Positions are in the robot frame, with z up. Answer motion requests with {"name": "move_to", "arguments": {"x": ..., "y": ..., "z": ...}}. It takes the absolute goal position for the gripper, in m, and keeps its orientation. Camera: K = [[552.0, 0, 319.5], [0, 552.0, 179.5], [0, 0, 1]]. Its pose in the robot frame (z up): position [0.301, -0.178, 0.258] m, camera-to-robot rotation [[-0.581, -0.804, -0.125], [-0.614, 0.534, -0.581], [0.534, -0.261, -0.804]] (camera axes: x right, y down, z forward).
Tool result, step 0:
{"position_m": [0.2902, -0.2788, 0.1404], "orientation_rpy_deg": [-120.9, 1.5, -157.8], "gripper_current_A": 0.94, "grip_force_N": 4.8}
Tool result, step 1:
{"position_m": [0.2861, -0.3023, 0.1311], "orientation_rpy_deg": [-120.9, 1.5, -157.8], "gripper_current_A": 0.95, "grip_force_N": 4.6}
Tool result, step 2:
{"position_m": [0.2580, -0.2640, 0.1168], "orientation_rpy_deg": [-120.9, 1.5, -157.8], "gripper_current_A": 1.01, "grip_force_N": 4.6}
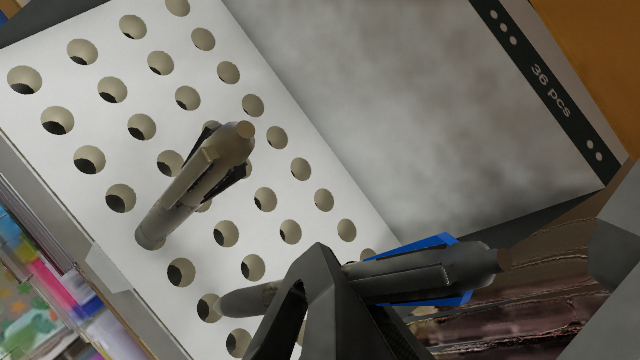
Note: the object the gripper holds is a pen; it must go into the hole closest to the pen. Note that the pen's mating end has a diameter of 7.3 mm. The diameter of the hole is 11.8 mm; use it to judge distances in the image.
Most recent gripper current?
1.01 A

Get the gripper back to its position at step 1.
{"name": "move_to", "arguments": {"x": 0.2861, "y": -0.3023, "z": 0.1311}}

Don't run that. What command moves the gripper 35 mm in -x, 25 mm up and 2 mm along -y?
{"name": "move_to", "arguments": {"x": 0.2230, "y": -0.2660, "z": 0.1418}}
